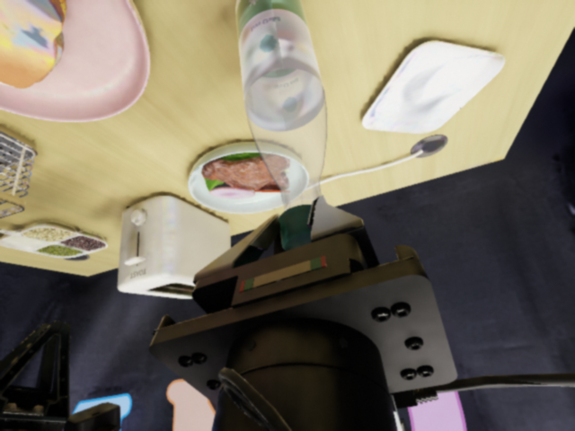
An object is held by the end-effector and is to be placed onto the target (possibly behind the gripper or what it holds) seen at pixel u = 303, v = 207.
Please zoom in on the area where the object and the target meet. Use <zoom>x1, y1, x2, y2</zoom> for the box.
<zoom>240, 180, 340, 280</zoom>
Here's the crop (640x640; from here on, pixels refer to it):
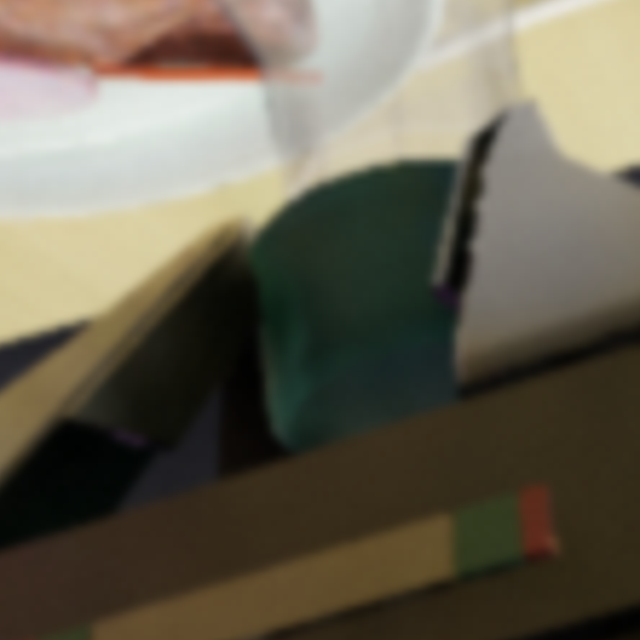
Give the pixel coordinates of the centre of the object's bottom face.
(405, 256)
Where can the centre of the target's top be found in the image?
(408, 179)
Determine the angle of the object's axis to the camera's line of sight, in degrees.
56
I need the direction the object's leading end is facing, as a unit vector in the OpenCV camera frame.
[-0.10, -0.81, 0.58]
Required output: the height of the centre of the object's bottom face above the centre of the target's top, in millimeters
8.4
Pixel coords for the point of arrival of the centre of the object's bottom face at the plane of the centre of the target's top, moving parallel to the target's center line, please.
(393, 182)
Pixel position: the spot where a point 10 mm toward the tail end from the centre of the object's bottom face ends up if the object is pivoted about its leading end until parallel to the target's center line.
(422, 349)
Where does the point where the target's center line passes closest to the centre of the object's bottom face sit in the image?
(422, 253)
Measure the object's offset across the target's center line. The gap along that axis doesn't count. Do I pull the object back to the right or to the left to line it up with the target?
right
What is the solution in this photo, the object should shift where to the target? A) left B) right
B
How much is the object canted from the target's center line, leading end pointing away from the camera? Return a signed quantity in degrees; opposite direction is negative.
11
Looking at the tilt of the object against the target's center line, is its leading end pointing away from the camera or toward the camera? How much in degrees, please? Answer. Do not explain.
11° away
